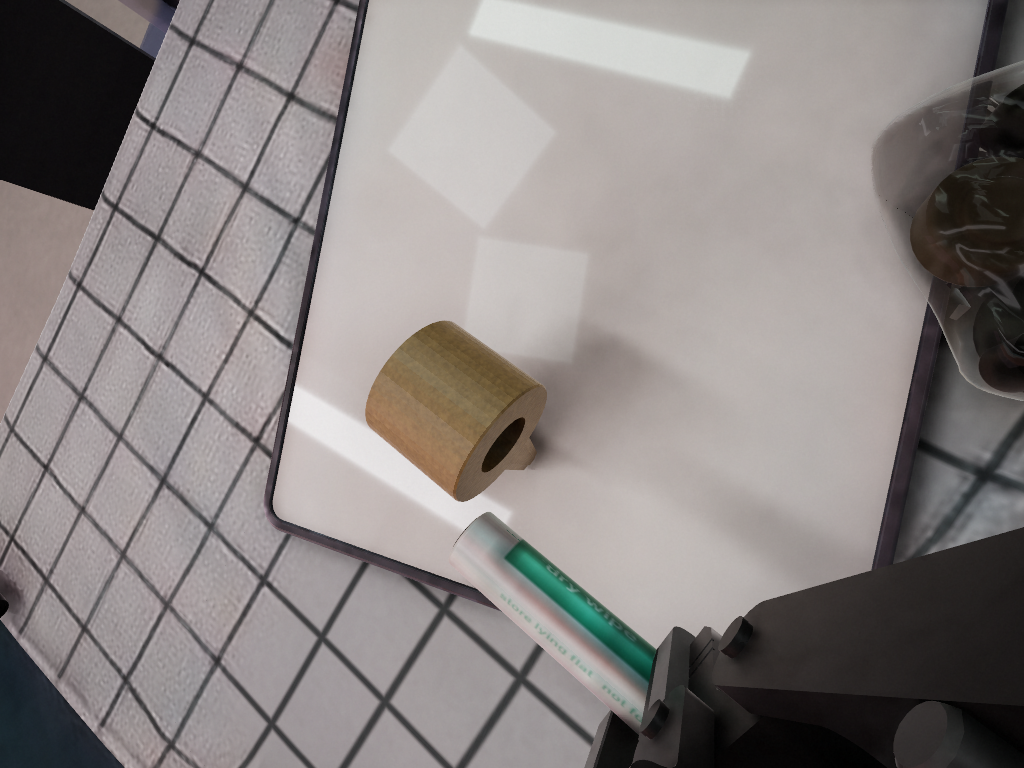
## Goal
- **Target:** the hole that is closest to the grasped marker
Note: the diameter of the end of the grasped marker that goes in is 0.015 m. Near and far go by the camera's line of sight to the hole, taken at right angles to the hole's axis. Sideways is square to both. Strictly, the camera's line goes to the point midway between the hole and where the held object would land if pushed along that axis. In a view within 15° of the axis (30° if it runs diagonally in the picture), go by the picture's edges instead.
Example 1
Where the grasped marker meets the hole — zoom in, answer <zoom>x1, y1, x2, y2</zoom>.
<zoom>200, 318, 650, 768</zoom>
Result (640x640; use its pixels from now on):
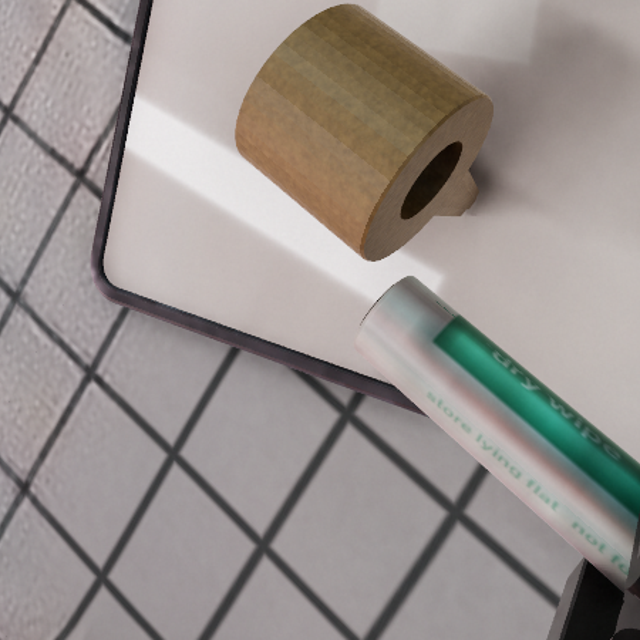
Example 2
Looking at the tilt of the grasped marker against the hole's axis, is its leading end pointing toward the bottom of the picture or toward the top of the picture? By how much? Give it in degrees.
0°
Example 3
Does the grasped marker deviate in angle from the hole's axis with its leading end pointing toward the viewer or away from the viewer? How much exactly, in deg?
0°
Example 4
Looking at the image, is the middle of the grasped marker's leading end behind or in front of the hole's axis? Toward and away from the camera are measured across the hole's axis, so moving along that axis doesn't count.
In front
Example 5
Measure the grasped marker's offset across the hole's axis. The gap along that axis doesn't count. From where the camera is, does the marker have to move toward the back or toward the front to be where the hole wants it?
back
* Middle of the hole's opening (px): (432, 180)
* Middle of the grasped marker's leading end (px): (380, 308)
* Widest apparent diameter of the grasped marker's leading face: 94 px
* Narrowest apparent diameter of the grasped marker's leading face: 19 px
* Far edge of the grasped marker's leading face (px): (389, 311)
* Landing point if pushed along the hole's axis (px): (328, 263)
